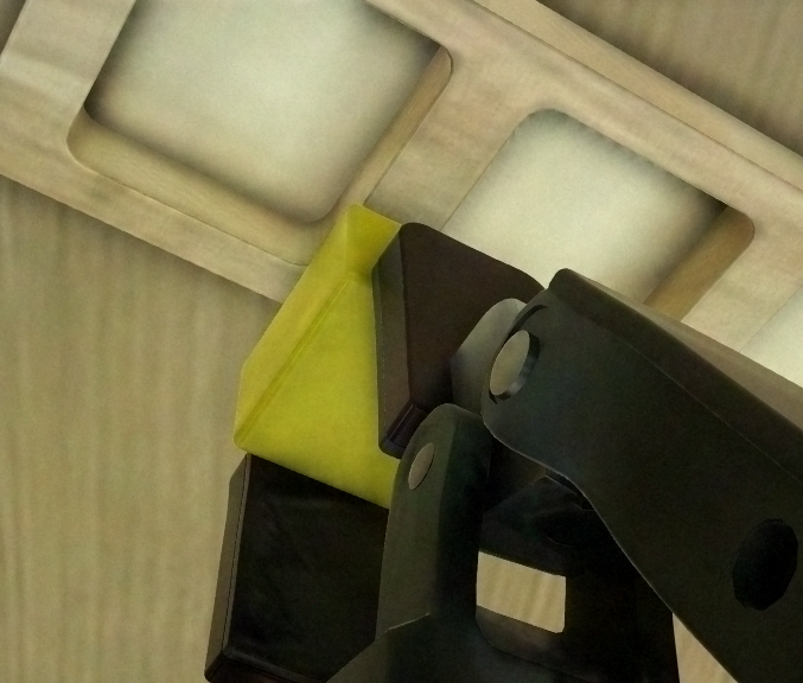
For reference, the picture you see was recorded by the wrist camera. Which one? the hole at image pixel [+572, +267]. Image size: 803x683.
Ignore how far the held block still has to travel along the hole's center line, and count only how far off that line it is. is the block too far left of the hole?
yes
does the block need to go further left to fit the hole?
no
